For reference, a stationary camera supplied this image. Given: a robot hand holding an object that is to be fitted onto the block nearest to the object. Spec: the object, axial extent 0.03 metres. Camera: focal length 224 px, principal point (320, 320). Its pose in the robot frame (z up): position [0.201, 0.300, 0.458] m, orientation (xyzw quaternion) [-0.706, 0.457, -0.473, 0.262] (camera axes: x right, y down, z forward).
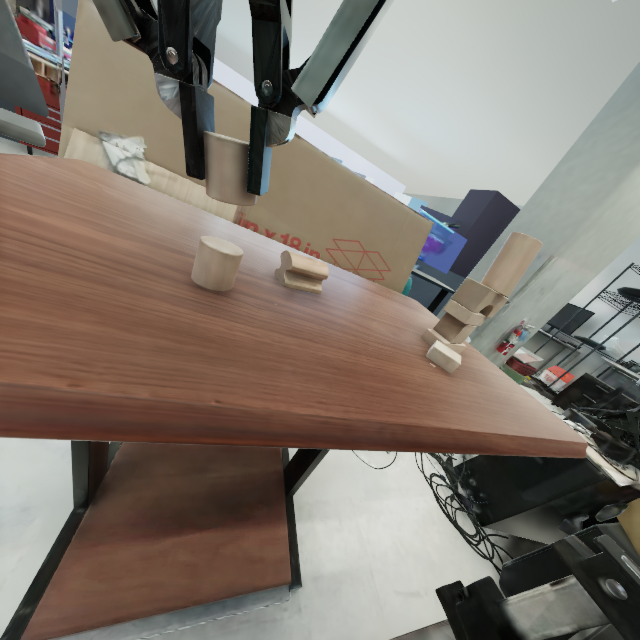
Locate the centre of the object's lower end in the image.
(232, 198)
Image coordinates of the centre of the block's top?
(222, 245)
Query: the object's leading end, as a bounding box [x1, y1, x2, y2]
[206, 191, 256, 206]
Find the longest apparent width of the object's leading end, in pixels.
51 px
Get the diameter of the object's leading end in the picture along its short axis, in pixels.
11 px
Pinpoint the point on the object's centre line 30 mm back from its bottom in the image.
(232, 138)
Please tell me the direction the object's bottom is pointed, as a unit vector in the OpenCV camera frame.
[-0.24, 0.78, 0.58]
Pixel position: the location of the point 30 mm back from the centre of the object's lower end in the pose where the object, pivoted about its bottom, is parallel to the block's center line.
(246, 144)
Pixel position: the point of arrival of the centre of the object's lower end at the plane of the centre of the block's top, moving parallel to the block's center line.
(219, 246)
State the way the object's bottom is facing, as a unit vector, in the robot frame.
[0.18, -0.17, -0.97]
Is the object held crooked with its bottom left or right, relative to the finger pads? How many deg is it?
right, 0.1°
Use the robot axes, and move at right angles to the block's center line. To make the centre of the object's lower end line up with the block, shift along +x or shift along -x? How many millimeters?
+x, 5.3 mm
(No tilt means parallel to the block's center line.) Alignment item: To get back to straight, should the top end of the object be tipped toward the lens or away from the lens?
The top end should be tipped 5.4° away from the lens.
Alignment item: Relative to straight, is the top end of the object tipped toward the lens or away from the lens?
The top end is tipped 5.4° toward the lens.
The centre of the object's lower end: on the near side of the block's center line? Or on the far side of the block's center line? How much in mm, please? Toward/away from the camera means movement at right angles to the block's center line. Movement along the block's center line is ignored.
Can't tell exactly from this view: probably between 14.0 mm to the near side and 3.0 mm to the near side. A closer look or another angle would help.
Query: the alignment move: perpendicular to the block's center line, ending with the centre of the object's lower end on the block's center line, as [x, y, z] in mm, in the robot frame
[5.3, 0.7, 0.0]
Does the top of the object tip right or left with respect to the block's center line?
left
